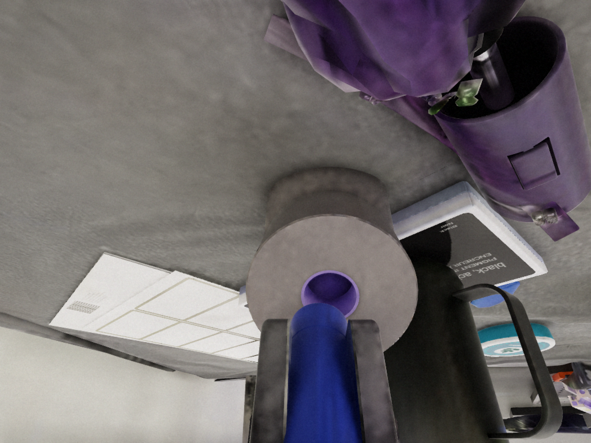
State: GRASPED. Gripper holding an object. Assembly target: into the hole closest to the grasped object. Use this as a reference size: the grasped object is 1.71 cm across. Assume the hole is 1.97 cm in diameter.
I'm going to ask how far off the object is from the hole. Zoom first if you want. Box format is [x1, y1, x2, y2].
[230, 153, 520, 443]
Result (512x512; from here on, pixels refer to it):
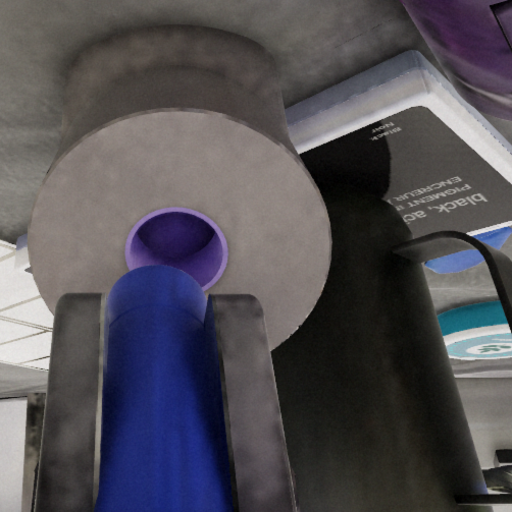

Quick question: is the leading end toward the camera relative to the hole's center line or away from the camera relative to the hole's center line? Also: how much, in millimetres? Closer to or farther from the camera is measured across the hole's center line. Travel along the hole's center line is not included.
Toward, 5 mm

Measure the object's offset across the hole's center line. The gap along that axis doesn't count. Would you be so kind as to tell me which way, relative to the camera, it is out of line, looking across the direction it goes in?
Toward the camera

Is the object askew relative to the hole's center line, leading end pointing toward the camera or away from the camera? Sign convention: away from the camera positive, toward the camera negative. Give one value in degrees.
0

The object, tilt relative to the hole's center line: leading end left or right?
Left

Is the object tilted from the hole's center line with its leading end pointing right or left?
Left

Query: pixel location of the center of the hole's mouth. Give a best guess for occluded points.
(176,253)

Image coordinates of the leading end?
(156,308)

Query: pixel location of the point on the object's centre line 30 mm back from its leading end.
(159,456)

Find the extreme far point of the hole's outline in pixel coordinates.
(175,293)

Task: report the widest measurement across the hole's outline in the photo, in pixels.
93 px

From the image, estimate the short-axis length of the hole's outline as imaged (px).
81 px

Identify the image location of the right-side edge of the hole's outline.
(223,254)

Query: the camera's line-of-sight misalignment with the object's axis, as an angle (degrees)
35 degrees

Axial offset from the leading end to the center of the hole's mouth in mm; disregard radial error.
26 mm

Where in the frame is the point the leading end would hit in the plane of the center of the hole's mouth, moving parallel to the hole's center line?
(159,233)

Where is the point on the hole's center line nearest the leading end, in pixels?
(178,332)
